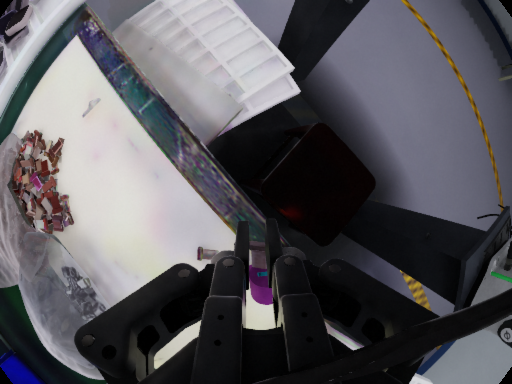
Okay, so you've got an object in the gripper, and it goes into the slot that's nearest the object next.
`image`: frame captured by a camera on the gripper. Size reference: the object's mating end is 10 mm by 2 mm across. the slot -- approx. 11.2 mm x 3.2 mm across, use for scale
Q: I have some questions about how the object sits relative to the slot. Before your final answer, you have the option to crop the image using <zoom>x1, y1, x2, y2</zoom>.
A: <zoom>200, 210, 300, 310</zoom>
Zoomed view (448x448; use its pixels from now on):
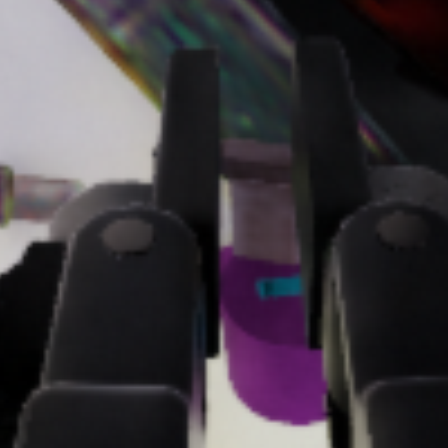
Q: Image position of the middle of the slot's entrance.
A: (298,284)
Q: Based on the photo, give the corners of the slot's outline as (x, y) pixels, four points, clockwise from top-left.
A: (261,281), (331,272), (335,287), (264,296)
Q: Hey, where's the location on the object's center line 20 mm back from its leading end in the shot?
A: (262,147)
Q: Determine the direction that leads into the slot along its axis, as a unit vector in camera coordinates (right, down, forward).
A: [0.04, 0.87, 0.49]
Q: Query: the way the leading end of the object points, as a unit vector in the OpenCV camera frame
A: [0.03, 0.95, 0.30]
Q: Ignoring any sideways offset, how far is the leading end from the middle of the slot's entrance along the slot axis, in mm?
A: 7.7 mm
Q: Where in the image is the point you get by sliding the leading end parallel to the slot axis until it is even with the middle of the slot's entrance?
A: (267,289)
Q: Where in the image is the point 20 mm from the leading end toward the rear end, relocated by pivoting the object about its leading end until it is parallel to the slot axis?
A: (260,164)
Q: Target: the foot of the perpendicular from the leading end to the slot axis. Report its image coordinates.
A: (297,253)
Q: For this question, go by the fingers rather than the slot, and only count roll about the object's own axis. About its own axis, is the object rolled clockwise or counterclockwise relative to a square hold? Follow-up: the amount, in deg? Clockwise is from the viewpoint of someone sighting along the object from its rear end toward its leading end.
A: clockwise, 19 deg
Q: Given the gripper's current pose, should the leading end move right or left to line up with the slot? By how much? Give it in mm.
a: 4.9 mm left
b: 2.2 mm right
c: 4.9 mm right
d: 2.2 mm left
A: c
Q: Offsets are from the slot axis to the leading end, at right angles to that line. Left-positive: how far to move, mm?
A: -4.9 mm
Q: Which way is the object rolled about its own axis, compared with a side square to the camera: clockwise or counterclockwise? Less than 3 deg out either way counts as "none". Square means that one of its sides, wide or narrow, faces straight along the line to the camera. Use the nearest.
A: clockwise
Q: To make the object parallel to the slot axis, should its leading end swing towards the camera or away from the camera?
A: away
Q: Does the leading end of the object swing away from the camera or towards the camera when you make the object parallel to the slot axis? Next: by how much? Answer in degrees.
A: away, 11 deg
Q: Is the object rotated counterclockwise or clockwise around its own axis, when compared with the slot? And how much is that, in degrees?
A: clockwise, 24 deg
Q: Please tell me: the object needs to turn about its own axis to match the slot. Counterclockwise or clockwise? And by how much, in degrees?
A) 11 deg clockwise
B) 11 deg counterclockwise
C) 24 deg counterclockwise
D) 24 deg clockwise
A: C
